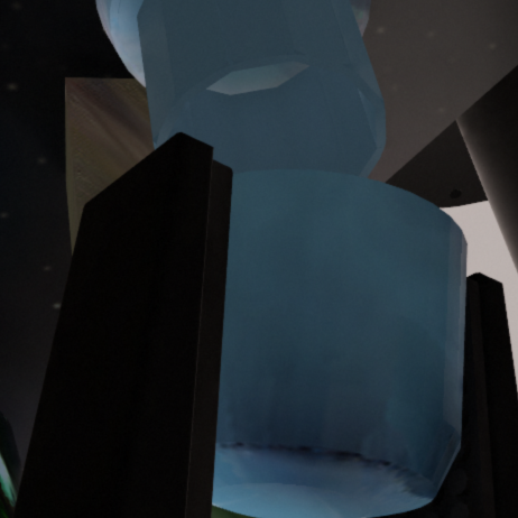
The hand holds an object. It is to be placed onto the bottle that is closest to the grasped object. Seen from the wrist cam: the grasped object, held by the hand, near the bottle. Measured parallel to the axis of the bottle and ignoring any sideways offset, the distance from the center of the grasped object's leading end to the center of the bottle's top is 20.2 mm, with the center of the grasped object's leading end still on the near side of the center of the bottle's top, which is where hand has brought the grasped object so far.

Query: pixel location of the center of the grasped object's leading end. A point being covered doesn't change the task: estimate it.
[313, 244]
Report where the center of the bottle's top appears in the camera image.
[273, 147]
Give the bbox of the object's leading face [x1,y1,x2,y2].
[160, 169, 466, 304]
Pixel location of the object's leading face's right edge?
[467, 249]
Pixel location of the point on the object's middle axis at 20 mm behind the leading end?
[299, 397]
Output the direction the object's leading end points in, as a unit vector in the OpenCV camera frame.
[0.07, -0.87, 0.48]
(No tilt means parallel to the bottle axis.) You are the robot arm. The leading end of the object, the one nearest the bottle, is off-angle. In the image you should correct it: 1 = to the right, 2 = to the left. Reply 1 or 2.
2
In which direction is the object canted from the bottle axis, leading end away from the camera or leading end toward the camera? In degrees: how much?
Toward, 14°
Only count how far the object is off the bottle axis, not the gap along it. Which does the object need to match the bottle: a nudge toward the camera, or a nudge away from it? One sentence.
It needs a nudge away from the camera.
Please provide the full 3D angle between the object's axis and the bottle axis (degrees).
22°
